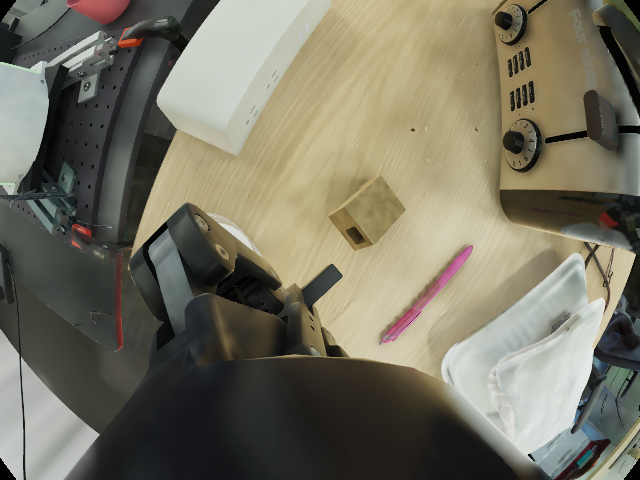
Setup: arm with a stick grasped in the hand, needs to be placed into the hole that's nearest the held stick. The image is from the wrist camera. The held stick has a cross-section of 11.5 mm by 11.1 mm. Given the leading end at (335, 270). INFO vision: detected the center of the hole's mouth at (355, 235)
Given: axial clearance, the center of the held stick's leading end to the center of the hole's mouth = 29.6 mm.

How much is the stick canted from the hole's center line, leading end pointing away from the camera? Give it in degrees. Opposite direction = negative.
-5
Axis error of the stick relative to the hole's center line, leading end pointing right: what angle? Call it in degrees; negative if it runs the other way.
3
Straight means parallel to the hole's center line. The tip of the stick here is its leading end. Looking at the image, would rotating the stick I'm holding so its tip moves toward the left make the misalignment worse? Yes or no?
No
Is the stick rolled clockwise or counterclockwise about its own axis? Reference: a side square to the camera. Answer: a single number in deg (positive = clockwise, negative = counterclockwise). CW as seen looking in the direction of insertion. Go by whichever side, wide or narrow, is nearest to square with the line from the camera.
8
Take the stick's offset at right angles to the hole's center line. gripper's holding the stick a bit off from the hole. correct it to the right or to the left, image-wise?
to the left
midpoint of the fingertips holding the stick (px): (293, 305)
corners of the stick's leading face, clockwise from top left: (327, 264), (332, 262), (344, 276), (338, 277)
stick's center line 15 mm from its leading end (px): (319, 285)
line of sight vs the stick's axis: 71 deg
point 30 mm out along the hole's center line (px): (327, 263)
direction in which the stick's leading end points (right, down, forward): [0.71, -0.60, 0.35]
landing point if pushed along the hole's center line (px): (362, 242)
